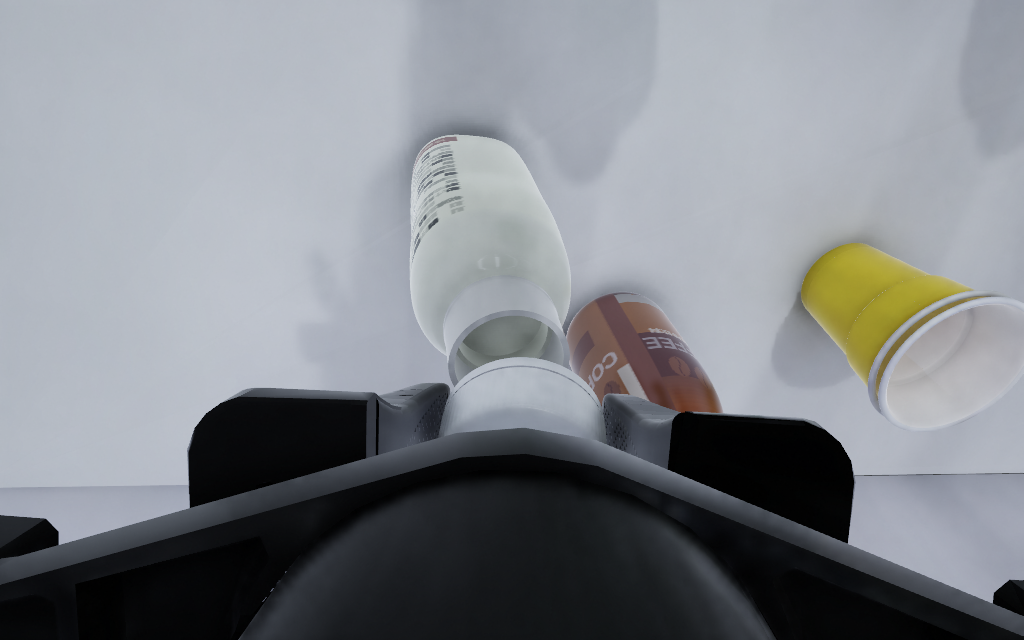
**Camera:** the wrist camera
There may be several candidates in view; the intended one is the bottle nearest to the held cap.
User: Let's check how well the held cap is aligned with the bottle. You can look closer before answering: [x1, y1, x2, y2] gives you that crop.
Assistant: [350, 200, 680, 530]
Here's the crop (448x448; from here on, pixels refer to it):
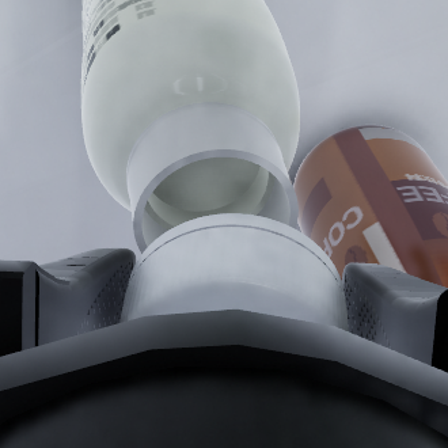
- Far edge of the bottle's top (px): [231, 283]
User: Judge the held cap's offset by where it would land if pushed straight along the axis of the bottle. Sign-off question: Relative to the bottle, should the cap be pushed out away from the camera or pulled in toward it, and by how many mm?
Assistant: In toward the camera, 2.6 mm
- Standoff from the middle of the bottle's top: 0.0227 m
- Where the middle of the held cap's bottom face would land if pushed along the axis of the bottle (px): [217, 232]
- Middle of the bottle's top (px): [216, 221]
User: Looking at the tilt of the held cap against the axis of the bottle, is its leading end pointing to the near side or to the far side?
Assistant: Far side
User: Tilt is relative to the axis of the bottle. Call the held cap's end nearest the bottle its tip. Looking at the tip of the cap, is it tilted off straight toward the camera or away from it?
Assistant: Away
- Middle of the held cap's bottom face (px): [235, 307]
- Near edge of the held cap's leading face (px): [215, 214]
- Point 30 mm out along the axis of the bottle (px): [241, 324]
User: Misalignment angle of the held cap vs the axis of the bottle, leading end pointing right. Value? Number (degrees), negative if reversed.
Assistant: 10
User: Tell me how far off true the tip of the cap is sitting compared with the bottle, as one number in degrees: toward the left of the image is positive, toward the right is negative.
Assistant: -10°
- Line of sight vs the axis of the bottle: 36°
